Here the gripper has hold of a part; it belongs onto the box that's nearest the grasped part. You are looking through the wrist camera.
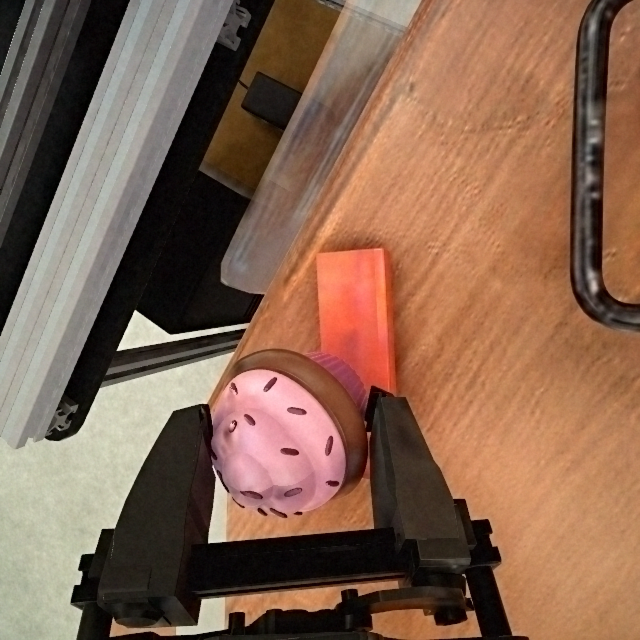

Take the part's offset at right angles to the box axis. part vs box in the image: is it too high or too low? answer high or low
low
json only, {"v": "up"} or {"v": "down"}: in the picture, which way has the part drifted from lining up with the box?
{"v": "down"}
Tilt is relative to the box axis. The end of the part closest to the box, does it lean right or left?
It leans right.
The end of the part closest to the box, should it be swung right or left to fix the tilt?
It should be swung left.
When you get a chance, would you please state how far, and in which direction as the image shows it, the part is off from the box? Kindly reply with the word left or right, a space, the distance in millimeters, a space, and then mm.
left 3.8 mm
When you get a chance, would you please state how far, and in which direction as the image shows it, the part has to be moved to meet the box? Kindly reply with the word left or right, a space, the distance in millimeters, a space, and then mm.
right 3.8 mm
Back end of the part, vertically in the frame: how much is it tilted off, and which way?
15°, down
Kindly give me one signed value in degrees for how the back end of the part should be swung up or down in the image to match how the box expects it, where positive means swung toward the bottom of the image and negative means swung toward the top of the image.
-15°
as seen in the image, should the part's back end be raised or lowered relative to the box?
it should be raised.
